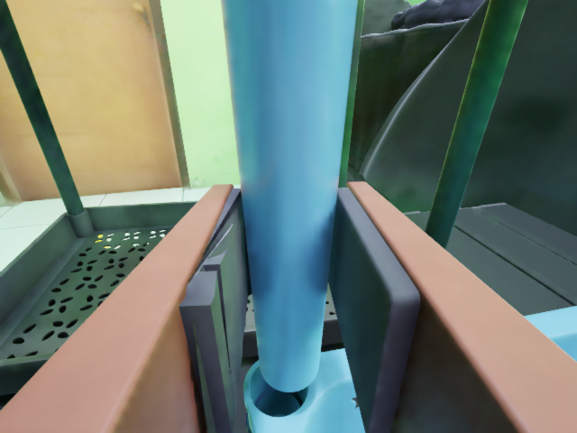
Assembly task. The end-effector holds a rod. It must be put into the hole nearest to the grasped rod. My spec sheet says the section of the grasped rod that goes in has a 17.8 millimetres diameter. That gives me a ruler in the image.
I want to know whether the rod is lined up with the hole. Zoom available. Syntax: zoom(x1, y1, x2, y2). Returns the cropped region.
zoom(190, 123, 500, 433)
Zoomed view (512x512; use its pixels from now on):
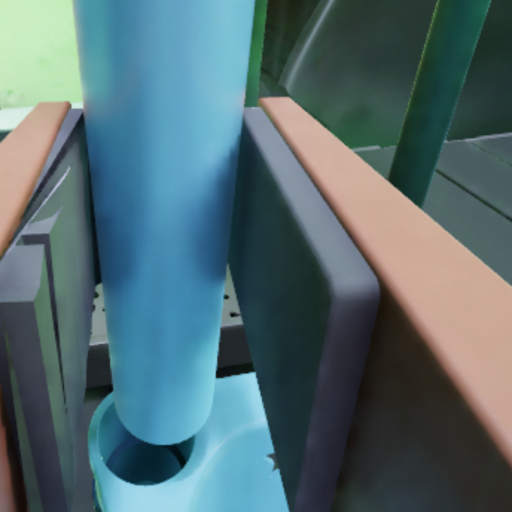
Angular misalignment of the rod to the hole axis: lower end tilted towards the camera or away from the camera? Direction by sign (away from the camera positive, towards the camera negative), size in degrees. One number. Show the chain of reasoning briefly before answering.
If it were straight, the rod would be seen about 34° from end-on
It's seen about 34° from end-on
Its tail end leans 34 - 34 = 0°
Answer: 0
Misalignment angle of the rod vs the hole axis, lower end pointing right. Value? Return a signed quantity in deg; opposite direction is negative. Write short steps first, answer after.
Lower end at (163, 398)
50 mm back along its center line: (163, 156)
If it were straight, that would be at (169, 157)
The difference has a component of 6.4 px left
At about 7.71 px/mm, that's 6.4 / 7.71 = 0.8 mm
Its tail end leans asin(0.8 / 50) = 1° that way, so its lower end points right
Answer: 1
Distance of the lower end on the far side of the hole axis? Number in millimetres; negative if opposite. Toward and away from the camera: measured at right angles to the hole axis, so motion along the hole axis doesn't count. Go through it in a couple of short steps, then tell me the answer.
Lower end at (163, 398), hole at (146, 431)
Gap along the axis ≈ 14.2 mm
Pushed straight in, it lands at (162, 444)
Its miss has a component of 12.9 px towards the camera
Scale that way ≈ 5.12 px/mm
Offset = 12.9 / 5.12 = 2.5 mm
Answer: -2.5
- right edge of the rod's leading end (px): (212, 398)
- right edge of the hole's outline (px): (194, 431)
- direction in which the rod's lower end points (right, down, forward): [0.00, 0.88, 0.48]
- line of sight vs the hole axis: 31°
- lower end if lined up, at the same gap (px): (146, 386)
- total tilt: 1°
